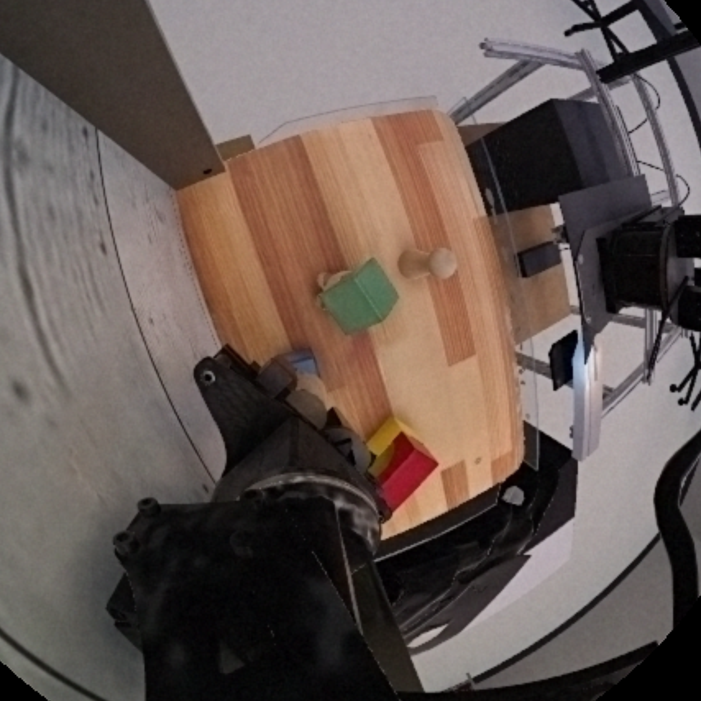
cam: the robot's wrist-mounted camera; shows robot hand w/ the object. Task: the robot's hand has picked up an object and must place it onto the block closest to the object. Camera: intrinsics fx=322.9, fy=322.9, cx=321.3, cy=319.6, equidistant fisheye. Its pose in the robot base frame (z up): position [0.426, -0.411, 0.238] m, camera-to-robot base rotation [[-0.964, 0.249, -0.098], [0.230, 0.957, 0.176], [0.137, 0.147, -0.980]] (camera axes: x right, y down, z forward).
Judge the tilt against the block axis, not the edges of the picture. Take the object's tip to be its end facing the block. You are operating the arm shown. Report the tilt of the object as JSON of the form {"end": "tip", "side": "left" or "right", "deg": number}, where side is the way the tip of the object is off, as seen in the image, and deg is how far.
{"end": "tip", "side": "right", "deg": 8}

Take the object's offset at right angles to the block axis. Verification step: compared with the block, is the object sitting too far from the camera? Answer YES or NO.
NO

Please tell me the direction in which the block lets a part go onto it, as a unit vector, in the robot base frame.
[0.00, 0.00, -1.00]

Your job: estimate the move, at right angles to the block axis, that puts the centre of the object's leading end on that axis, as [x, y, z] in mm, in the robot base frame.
[-0.5, 3.8, 0.0]

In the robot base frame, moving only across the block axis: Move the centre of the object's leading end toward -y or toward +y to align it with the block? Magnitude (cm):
0.4 cm +y

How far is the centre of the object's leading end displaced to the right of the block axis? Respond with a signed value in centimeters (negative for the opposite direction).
-0.1

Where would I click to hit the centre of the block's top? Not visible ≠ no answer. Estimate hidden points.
(299, 381)

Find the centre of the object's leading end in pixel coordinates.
(301, 393)

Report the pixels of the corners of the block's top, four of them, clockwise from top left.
(273, 366), (315, 355), (325, 395), (285, 406)

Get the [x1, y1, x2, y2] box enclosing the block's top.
[273, 355, 325, 406]

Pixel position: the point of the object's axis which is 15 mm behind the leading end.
(299, 404)

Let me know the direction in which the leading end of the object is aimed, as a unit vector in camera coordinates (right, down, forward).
[0.00, -0.16, 0.99]

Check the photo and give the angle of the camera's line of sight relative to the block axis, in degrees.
20

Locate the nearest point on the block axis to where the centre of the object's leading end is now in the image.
(303, 399)

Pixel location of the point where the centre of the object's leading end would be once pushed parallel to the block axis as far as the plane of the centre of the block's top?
(297, 376)

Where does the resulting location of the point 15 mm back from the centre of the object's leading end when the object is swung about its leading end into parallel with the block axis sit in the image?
(303, 403)
